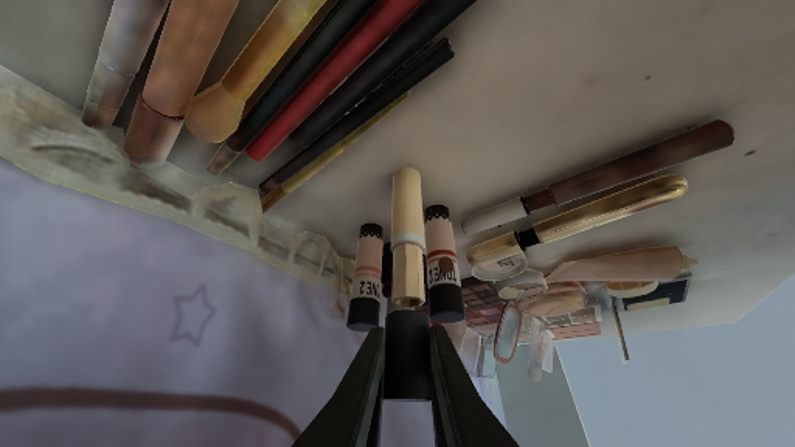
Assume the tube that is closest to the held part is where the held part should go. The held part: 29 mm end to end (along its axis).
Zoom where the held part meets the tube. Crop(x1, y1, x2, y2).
crop(310, 277, 480, 447)
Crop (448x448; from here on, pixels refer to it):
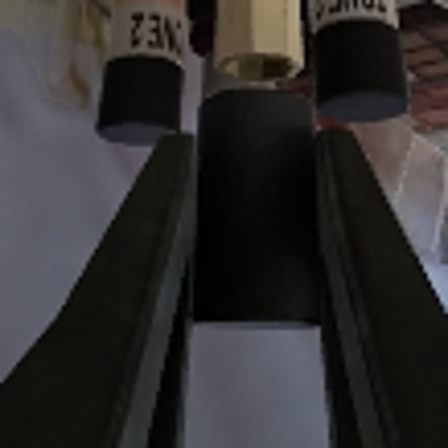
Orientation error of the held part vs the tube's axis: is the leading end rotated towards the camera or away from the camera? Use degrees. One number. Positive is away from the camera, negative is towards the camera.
1
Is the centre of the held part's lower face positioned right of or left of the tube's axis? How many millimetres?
0.5 mm left
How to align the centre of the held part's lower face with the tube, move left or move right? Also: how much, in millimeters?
0.5 mm right
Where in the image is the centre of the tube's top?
(259, 68)
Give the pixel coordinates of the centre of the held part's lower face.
(256, 105)
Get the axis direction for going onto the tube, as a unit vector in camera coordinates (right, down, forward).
[0.01, -0.79, 0.61]
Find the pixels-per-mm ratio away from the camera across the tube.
2.2
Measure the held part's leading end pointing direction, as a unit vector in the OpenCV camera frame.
[0.02, -0.79, 0.62]
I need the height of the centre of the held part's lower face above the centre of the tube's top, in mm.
5.4
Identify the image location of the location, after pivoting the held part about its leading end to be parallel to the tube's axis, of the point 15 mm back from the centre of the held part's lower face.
(257, 209)
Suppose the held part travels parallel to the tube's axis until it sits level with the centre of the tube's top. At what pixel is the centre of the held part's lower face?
(256, 72)
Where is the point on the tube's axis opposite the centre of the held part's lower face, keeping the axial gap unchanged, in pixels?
(259, 102)
